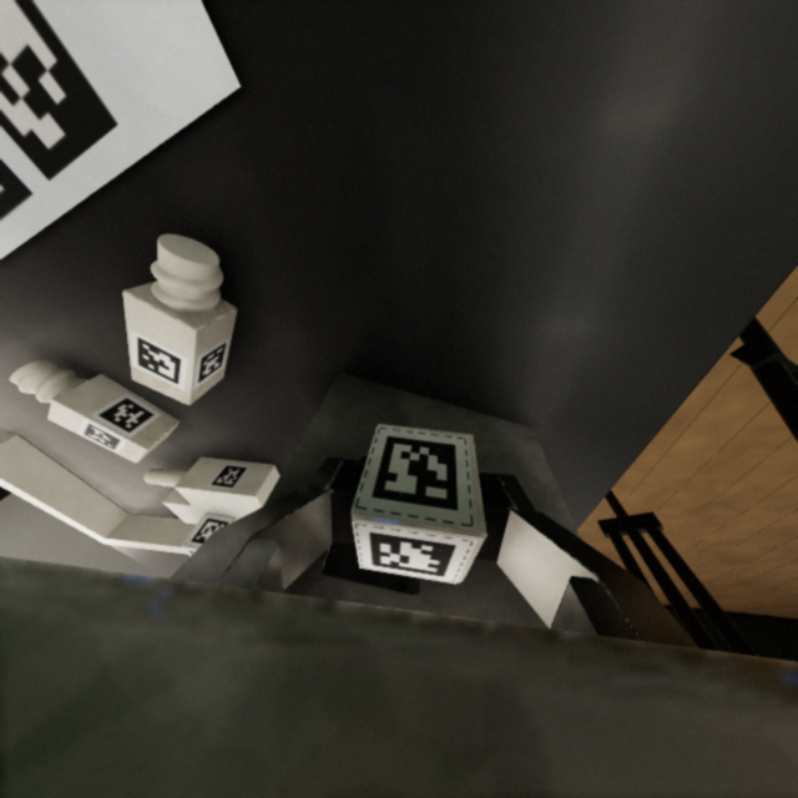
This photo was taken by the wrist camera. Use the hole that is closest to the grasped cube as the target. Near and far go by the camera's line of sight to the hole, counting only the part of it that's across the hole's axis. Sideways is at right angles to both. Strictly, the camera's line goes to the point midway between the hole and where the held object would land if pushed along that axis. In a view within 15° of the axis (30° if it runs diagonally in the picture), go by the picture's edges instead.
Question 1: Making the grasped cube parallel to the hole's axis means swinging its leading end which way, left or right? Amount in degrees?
left, 13°
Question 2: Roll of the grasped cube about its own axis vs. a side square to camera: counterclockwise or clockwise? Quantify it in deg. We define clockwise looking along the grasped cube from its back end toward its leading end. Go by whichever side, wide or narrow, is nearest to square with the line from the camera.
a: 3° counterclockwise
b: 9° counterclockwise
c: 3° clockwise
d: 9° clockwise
a
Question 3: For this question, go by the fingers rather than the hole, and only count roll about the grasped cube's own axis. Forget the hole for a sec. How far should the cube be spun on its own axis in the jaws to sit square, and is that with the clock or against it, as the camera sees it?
2 degrees against the clock
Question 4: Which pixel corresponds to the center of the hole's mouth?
(379, 531)
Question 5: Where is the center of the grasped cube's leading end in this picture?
(413, 523)
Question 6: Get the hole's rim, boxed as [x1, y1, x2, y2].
[320, 481, 423, 596]
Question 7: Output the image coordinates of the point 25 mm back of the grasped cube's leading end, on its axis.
(420, 478)
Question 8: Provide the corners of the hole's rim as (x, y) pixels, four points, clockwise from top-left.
(348, 481), (423, 500), (419, 596), (320, 573)
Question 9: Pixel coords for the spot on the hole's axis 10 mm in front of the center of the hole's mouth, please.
(386, 519)
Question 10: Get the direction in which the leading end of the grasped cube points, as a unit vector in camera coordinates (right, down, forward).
[-0.03, 0.79, 0.61]
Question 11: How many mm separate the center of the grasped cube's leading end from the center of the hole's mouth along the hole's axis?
12 mm
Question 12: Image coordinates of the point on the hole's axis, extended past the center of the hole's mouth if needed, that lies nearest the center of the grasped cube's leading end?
(387, 517)
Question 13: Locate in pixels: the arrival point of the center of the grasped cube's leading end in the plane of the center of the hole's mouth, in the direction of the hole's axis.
(404, 537)
